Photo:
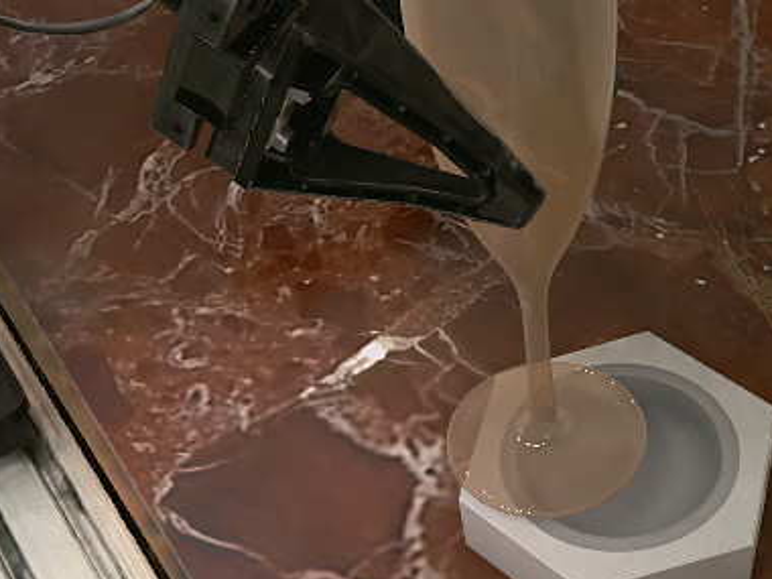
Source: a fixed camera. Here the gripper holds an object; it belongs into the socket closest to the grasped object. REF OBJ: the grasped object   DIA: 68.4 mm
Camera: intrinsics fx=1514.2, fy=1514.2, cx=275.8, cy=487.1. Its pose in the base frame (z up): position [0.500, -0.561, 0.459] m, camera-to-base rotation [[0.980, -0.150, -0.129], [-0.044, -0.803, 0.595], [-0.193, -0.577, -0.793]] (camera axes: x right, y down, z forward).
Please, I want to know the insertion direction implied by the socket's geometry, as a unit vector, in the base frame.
[0.00, 0.00, -1.00]
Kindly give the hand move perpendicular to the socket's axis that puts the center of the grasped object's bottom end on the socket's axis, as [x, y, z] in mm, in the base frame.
[23.6, -6.5, 0.0]
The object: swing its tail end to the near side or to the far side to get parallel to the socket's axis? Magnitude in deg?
1° to the near side
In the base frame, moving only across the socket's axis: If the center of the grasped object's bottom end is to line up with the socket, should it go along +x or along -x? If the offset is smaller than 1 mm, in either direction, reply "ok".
+x
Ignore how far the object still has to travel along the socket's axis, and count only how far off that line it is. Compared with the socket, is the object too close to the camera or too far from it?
Too far
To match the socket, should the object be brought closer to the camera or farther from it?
Closer
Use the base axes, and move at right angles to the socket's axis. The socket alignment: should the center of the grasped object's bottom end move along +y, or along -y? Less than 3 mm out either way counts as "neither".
-y
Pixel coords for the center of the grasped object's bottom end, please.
x=545, y=439
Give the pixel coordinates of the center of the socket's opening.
x=617, y=453
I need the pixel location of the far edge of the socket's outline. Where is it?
x=612, y=375
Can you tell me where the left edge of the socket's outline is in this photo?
x=515, y=459
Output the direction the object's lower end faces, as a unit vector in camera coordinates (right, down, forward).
[0.19, 0.60, 0.78]
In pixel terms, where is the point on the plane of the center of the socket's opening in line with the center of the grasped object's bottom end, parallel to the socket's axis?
x=546, y=449
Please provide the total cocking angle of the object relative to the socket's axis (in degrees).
1
